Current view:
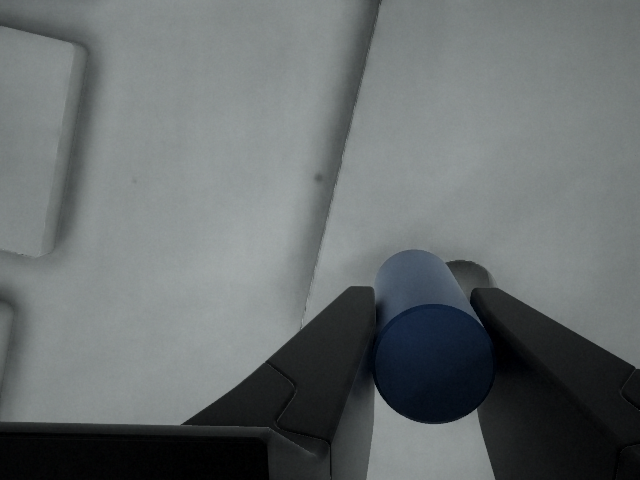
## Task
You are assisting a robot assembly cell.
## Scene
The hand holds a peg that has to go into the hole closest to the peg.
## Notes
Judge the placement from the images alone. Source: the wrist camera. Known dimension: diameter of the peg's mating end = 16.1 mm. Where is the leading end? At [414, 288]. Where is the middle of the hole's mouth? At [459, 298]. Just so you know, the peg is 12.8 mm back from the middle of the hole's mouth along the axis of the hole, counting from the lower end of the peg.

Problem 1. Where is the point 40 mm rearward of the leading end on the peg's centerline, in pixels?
[427, 343]
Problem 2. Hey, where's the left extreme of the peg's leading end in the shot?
[373, 288]
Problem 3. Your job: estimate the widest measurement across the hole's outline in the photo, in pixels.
79 px
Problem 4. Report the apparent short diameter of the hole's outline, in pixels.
75 px
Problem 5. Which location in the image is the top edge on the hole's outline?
[460, 260]
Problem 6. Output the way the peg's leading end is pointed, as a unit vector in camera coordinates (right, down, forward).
[0.09, -0.13, 0.99]
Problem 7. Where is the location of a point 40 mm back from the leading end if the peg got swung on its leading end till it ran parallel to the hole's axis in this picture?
[427, 351]
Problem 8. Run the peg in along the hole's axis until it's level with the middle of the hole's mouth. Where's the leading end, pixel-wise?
[411, 275]
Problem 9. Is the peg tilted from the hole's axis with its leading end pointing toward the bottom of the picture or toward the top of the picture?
Down
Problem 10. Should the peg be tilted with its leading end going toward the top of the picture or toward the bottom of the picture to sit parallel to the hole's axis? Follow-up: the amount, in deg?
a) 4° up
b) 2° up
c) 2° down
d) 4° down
b
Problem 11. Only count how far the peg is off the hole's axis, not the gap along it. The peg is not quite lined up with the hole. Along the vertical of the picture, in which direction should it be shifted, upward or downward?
Downward
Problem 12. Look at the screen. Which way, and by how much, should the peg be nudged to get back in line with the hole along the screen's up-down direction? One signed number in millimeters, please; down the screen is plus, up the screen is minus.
+4.8 mm
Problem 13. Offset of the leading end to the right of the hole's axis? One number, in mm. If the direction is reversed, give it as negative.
-10.5
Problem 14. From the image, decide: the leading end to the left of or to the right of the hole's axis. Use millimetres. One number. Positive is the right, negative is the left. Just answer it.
-10.5
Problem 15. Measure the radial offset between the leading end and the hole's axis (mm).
11.5 mm
